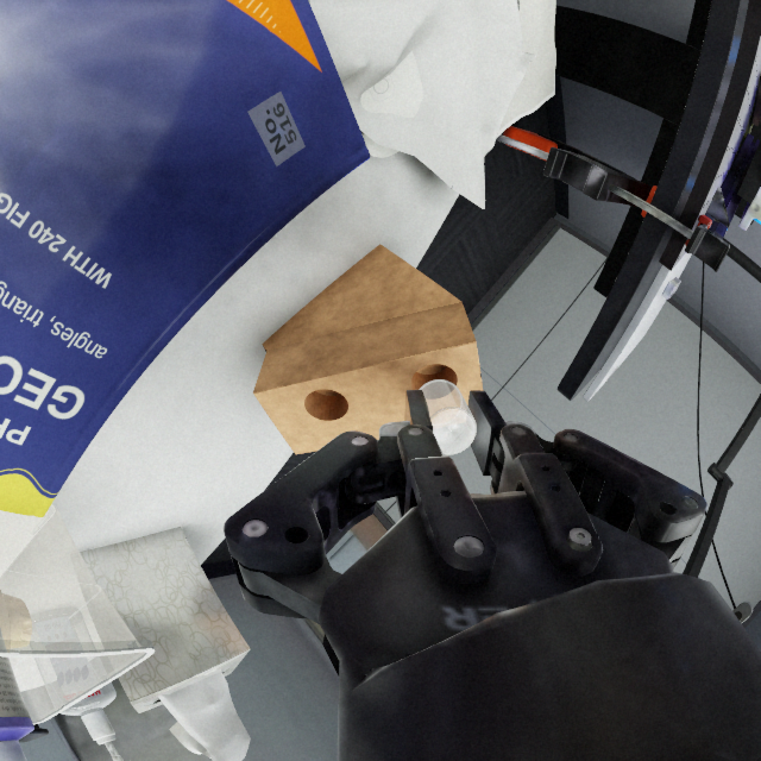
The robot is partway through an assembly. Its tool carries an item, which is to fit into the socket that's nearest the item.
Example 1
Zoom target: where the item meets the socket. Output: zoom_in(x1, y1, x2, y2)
zoom_in(310, 310, 500, 500)
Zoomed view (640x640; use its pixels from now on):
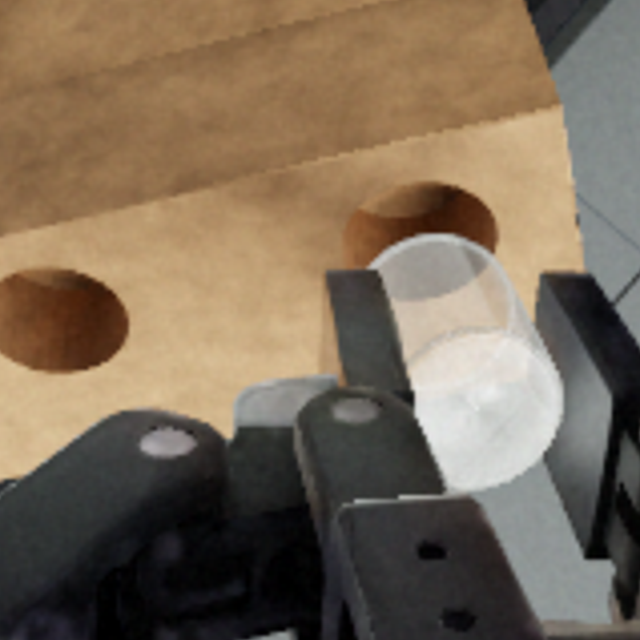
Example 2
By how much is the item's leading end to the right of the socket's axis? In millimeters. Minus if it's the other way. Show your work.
Leading end at (433, 313), socket at (419, 244)
Gap along the axis ≈ 17.5 mm
Pushed straight in, it lands at (419, 233)
Its miss has a component of 1.9 px to the right
Scale that way ≈ 6.46 px/mm
Offset = 1.9 / 6.46 = 0.3 mm
Final answer: +0.3
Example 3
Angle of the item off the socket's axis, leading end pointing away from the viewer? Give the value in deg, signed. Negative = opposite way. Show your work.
If it were straight, the item would be seen about 46° from end-on
It's seen about 22° from end-on
Its rear end leans 46 - 22 = 24° toward the viewer, so its leading end points away from the viewer
Final answer: +24
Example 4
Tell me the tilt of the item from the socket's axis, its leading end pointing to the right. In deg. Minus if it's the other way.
-5
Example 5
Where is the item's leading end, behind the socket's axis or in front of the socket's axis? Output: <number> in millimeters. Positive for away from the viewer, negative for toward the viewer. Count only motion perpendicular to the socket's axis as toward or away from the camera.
-2.2
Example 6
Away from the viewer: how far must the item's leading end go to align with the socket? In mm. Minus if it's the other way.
+2.2
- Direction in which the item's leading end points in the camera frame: [-0.01, -0.29, 0.96]
